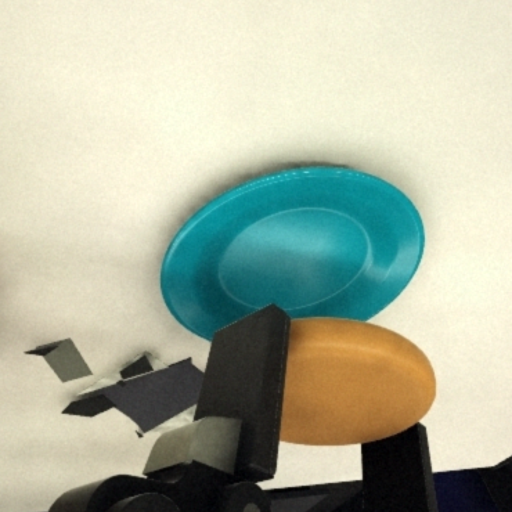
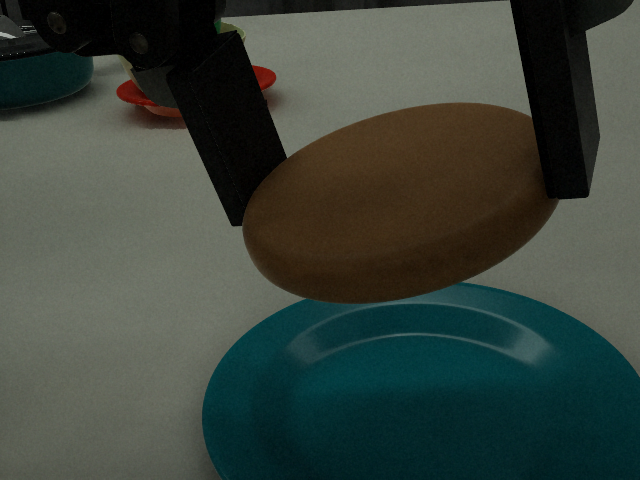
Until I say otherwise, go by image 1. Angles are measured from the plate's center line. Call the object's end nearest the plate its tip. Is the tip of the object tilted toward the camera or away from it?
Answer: away
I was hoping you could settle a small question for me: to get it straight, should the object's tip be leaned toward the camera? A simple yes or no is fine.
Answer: Yes
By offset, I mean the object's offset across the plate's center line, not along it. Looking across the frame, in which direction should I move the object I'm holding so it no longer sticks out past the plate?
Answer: To the right.
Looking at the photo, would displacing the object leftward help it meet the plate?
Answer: No
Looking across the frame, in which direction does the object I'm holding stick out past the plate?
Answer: To the left.
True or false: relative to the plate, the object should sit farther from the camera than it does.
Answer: True
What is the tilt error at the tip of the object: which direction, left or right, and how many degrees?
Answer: Right, 14°
